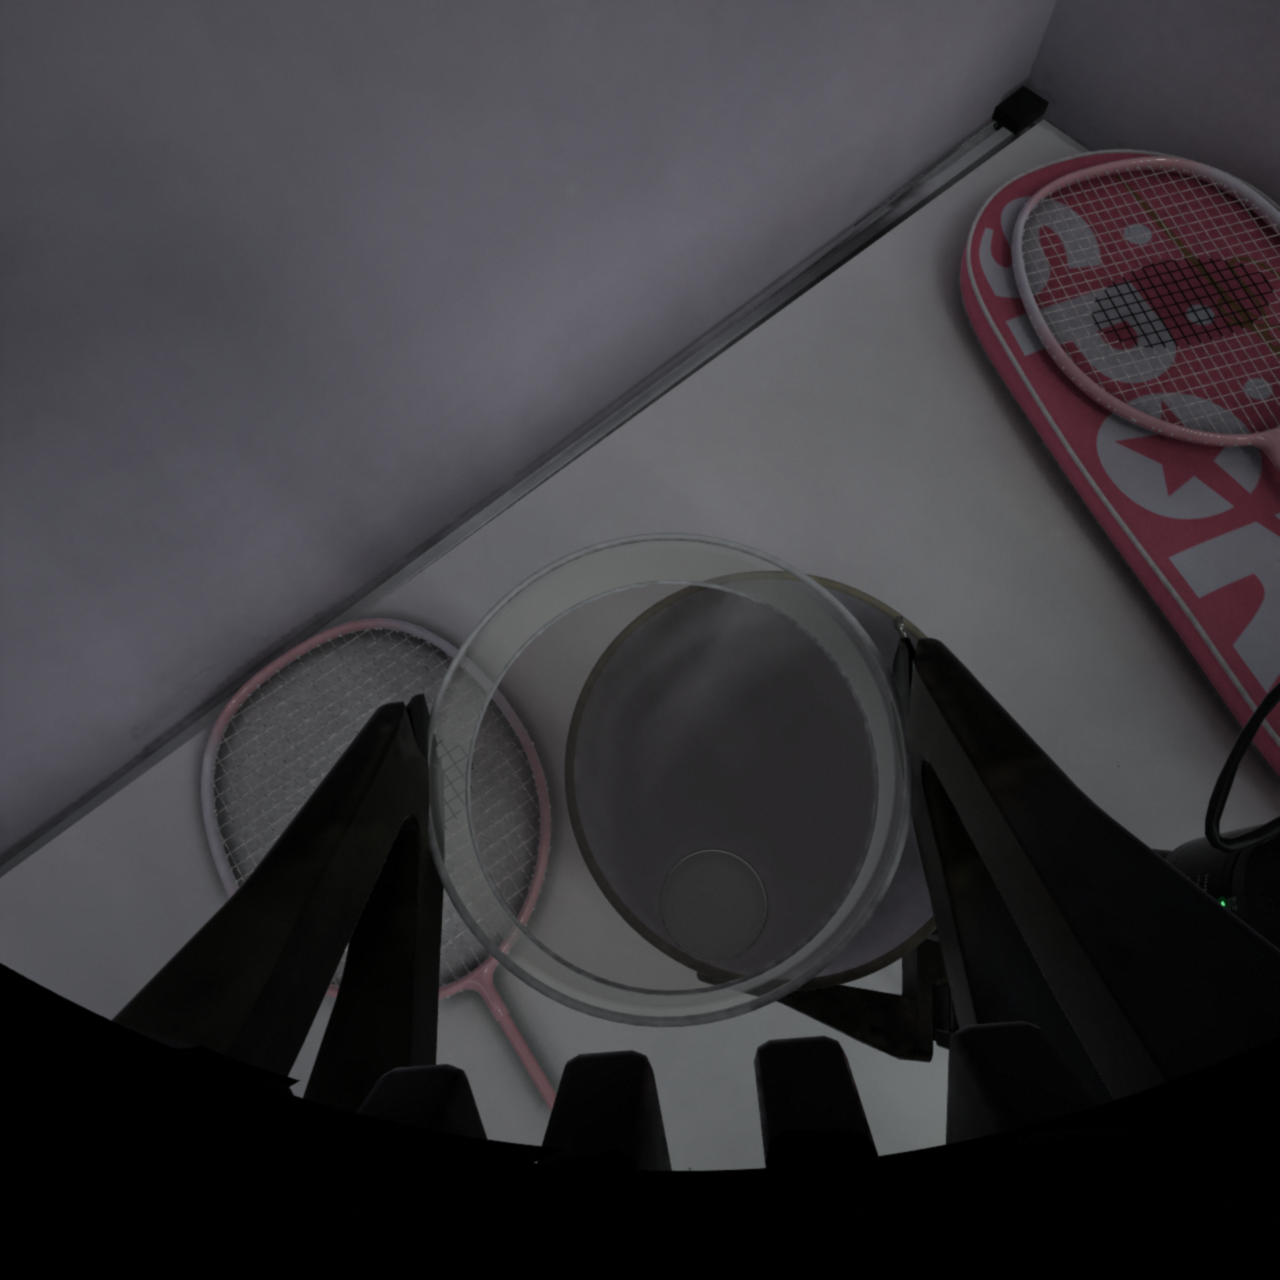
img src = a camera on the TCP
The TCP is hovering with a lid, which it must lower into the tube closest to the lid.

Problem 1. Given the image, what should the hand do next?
Swing the lid's top 3° right and 2° up in the image, pivoting on its lower end. Shift the lid 16 mm right and 2 mm up in the image. Then push it straight in.
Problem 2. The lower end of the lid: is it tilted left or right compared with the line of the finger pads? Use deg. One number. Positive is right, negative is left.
0
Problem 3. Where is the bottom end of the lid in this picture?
(667, 772)
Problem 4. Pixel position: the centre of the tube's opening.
(774, 762)
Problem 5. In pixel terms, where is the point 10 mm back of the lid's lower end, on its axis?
(661, 761)
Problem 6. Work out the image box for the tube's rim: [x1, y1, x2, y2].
[574, 577, 981, 979]
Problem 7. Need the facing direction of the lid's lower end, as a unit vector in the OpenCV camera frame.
[0.11, 0.31, 0.95]
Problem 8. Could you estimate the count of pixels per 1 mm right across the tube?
6.6
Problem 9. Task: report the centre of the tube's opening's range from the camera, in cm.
13.3 cm
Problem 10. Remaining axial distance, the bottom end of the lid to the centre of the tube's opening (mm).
Hard to tell when looking along the axis: about 0 to 7 mm. A look from the side would help.
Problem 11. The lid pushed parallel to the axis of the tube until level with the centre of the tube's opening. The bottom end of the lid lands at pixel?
(668, 778)
